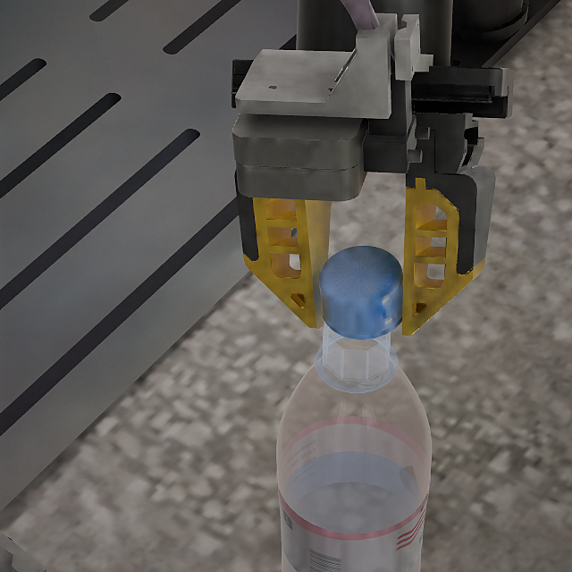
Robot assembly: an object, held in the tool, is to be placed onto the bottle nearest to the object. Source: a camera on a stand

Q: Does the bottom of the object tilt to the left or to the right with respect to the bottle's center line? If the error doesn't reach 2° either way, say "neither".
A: Right

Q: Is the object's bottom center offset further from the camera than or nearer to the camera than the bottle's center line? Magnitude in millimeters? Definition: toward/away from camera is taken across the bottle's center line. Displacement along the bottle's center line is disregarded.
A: Further, 4.4 mm

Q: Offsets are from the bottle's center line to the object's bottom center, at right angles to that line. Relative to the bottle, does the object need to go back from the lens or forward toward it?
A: Forward toward the lens, 4.4 mm.

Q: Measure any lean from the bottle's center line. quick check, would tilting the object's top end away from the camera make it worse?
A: no

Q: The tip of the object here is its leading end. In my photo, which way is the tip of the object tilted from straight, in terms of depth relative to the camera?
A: Away from the camera
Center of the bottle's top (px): (357, 328)
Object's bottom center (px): (364, 308)
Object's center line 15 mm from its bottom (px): (361, 281)
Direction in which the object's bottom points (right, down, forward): [0.11, 0.68, 0.73]
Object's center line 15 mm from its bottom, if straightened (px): (365, 279)
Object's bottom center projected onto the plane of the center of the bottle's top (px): (364, 319)
